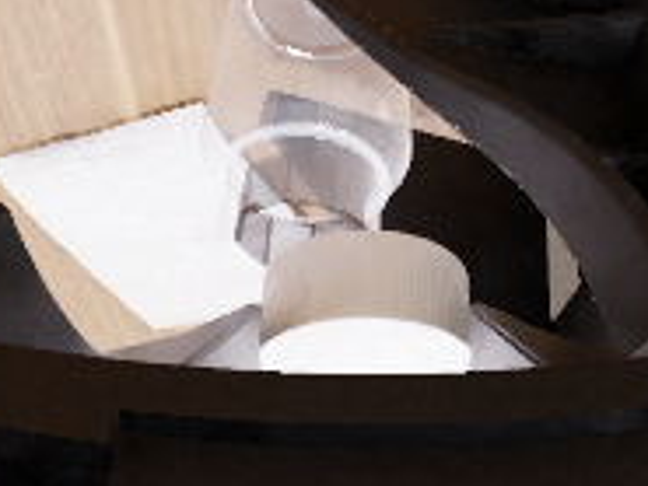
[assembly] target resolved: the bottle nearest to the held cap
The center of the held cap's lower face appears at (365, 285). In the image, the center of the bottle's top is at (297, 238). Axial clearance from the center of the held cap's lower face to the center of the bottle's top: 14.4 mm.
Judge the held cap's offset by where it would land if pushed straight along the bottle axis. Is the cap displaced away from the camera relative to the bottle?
No

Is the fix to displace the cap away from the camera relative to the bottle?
Yes

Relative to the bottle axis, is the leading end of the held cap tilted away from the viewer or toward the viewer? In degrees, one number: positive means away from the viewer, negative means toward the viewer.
-2

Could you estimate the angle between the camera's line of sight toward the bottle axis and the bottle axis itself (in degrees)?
54

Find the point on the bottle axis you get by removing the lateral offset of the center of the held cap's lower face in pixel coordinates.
(292, 297)

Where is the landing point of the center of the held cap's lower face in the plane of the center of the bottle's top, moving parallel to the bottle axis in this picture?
(366, 225)

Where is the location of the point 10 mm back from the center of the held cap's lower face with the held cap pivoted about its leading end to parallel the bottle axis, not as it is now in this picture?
(364, 330)
